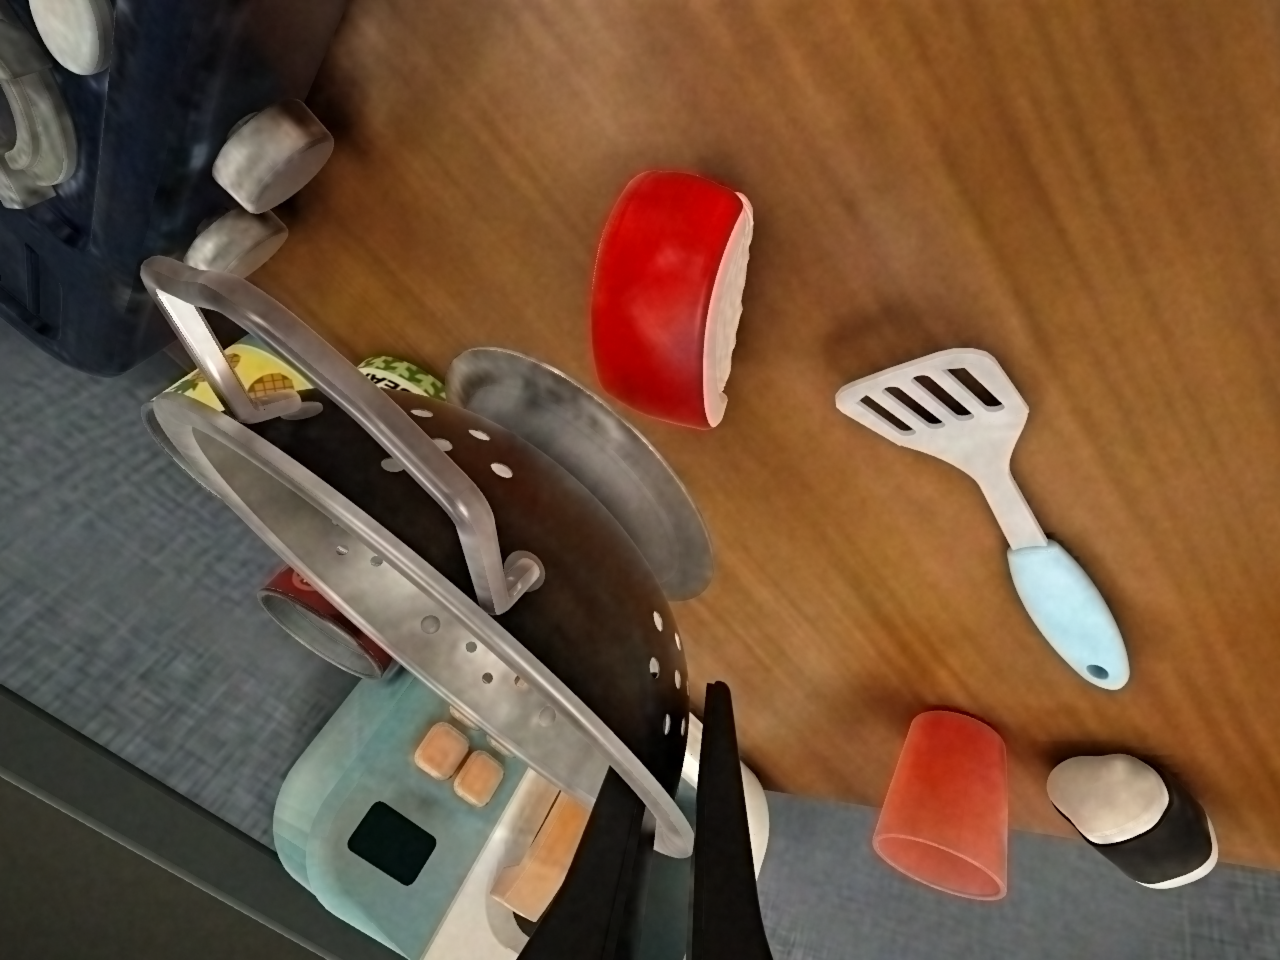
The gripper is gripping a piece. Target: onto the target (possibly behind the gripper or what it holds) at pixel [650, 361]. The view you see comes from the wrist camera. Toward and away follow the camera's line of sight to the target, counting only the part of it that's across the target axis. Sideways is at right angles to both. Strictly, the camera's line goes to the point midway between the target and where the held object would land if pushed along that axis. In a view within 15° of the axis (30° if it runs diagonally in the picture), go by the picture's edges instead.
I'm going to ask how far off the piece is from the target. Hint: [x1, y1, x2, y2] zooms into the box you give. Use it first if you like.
[350, 260, 850, 760]
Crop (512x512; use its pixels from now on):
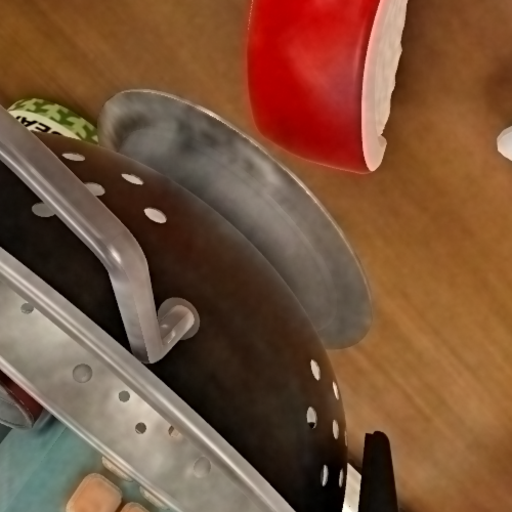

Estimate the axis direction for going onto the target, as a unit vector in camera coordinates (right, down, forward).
[0.42, -0.68, 0.60]

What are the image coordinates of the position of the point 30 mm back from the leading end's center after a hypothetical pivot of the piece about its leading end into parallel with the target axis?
(133, 365)

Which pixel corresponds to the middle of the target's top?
(307, 103)

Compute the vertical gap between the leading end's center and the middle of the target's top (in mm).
34 mm

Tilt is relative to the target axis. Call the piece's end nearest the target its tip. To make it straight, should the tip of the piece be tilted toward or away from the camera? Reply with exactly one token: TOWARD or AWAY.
AWAY

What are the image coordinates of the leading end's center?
(229, 230)

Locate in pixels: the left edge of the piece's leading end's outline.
(100, 117)

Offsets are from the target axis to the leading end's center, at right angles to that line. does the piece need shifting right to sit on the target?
no

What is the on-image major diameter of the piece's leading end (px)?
348 px

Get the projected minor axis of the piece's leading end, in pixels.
144 px

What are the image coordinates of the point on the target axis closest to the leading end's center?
(226, 215)

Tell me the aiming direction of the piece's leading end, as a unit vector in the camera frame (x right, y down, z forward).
[0.57, -0.68, 0.47]

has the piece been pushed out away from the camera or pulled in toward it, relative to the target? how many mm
pushed out away from the camera, 3 mm

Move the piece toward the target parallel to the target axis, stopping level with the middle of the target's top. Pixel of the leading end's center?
(308, 118)

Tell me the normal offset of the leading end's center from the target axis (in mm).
4 mm
